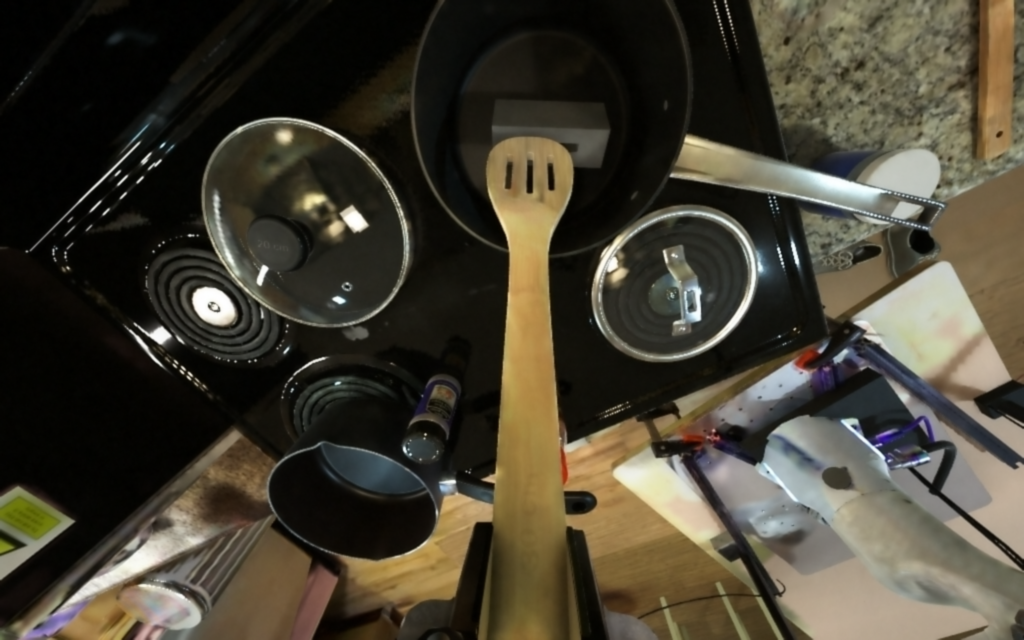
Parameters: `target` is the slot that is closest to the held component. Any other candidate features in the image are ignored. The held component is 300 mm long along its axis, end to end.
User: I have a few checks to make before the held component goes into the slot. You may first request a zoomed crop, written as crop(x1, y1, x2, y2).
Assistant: crop(390, 80, 670, 360)
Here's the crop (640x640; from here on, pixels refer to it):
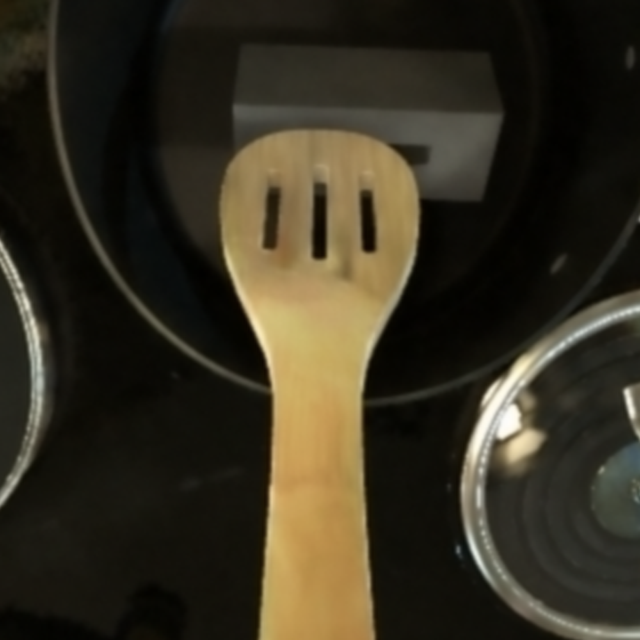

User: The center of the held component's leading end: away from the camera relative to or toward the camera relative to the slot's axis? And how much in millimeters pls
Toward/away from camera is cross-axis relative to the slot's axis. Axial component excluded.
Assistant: Toward, 10 mm

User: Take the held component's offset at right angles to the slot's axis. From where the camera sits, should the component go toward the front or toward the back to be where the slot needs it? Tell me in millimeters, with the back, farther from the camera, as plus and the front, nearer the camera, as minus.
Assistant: +10 mm

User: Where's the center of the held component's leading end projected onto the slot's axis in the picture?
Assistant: [349, 166]

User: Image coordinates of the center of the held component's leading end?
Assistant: [321, 136]

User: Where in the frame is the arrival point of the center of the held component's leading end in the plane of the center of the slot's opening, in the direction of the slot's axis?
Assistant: [321, 126]

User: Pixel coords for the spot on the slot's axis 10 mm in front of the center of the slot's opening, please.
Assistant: [349, 171]

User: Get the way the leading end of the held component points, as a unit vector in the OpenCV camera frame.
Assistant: [0.04, -0.83, 0.56]

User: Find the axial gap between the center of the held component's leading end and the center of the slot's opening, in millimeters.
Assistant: 7 mm

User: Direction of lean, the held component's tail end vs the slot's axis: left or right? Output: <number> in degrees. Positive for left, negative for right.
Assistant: 0

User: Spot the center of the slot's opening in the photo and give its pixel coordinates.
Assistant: [349, 155]

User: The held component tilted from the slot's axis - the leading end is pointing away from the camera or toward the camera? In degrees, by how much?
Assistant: 0 degrees

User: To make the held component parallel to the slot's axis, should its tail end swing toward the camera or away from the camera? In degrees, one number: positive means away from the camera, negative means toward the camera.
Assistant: 0

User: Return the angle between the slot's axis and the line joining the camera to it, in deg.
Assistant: 29 degrees
